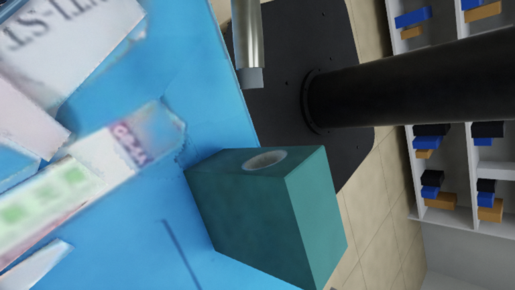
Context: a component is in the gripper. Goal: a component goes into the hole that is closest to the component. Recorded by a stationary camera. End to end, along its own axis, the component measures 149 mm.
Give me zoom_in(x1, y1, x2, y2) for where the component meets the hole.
zoom_in(180, 0, 420, 240)
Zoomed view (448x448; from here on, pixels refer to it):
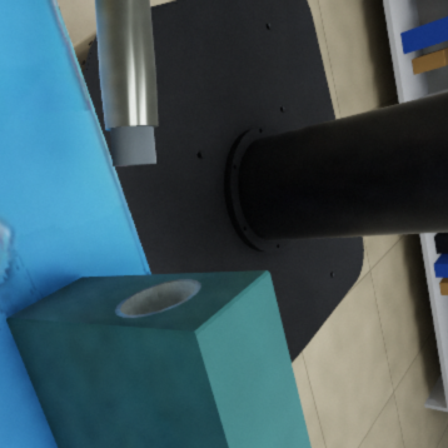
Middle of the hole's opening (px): [157, 297]
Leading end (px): [134, 164]
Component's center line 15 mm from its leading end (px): [127, 71]
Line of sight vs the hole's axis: 72°
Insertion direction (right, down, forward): [0.29, 0.92, 0.25]
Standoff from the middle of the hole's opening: 24.8 mm
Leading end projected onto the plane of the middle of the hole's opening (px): [174, 297]

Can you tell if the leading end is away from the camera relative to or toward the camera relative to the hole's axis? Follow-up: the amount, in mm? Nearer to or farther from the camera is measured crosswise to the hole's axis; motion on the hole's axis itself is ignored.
3.0 mm toward

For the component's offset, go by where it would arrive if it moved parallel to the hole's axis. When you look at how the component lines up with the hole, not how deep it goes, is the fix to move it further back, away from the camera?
Yes

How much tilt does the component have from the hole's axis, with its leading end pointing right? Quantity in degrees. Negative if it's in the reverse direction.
-13

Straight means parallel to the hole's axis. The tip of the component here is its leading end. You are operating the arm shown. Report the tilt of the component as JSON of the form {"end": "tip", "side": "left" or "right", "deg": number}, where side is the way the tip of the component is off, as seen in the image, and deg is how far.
{"end": "tip", "side": "left", "deg": 13}

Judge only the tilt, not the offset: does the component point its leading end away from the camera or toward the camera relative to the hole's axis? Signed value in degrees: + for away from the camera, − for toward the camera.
-3

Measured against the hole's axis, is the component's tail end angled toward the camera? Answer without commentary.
No

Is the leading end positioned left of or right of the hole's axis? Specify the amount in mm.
2.9 mm right
